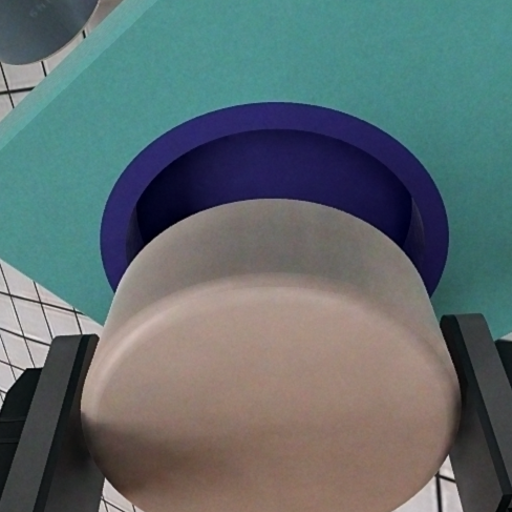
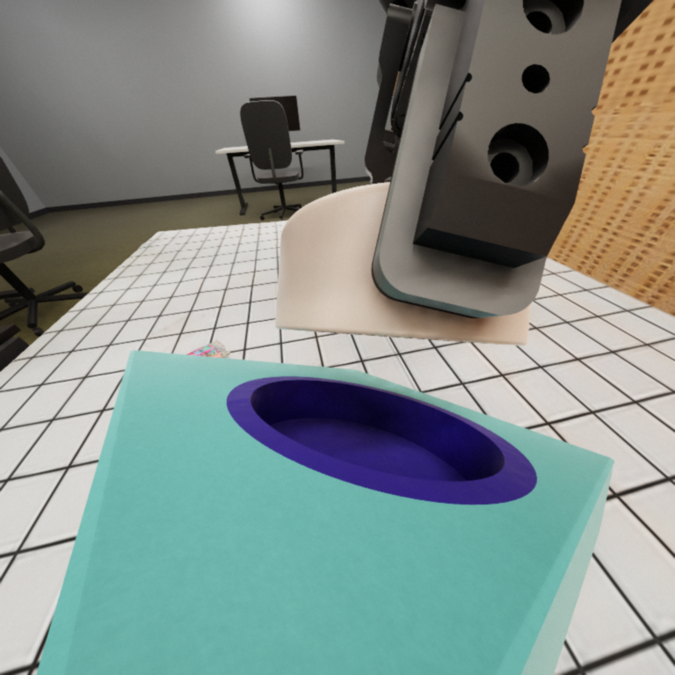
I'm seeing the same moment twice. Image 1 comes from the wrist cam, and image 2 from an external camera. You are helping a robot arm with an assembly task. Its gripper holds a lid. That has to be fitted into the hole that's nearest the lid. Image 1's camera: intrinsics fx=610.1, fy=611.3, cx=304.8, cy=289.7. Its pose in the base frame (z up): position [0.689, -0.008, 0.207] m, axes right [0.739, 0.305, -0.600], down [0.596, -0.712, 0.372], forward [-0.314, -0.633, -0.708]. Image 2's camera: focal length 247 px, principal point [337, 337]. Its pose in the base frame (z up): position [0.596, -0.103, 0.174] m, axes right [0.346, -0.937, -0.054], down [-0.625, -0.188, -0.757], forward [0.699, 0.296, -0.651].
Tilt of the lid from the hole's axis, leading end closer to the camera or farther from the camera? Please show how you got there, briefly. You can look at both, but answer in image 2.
Leading end at [388, 336]
10 mm back along its center line: [390, 302]
If it were straight, that would be at [395, 302]
The difference has a component of 0.2 px closer to the camera
At about 0.59 px/mm, that's 0.2 / 0.59 = 0.3 mm
Its tail end leans asin(0.3 / 10) = 2° that way, so its leading end points farther from the camera
=> Farther
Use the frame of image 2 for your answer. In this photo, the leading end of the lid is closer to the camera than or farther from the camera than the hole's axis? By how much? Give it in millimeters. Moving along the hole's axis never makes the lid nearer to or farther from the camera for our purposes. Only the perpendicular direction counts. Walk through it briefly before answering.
Image 2: leading end at [388, 336], hole at [369, 410]
Image 1: leading end at [273, 339], hole at [277, 264]
Let g be the gap along the axis, d the offset away from image 2's camera, and s the offset to the right in image 2
s ≈ 1.3 mm
In image 2 it looks 21.3 mm out along the axis: 0.96 g + 0.26 d = 21.3
In image 1 it looks -1.3 mm across the axis (right is positive): 0.98 d - 0.19 s = -1.3
Solving: g = 22.5 mm, d = -1.1 mm
=> Closer, 1.1 mm
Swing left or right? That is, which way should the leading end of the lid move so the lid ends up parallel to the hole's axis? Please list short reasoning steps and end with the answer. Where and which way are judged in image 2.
Leading end at [388, 336]
10 mm back along its center line: [390, 302]
If it were straight, that would be at [395, 302]
The difference has a component of 4.3 px left
At about 3.53 px/mm, that's 4.3 / 3.53 = 1.2 mm
Its tail end leans asin(1.2 / 10) = 7° that way, so its leading end points right
=> Left
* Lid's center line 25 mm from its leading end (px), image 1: [274, 435]
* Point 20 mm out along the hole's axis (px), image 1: [279, 327]
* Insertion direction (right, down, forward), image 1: [-0.05, -0.68, 0.73]
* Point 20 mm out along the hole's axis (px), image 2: [382, 343]
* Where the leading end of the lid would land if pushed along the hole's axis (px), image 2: [373, 412]
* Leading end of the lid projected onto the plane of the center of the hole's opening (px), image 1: [271, 267]
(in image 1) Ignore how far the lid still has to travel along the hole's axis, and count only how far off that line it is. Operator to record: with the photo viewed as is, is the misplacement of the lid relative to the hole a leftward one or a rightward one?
Leftward
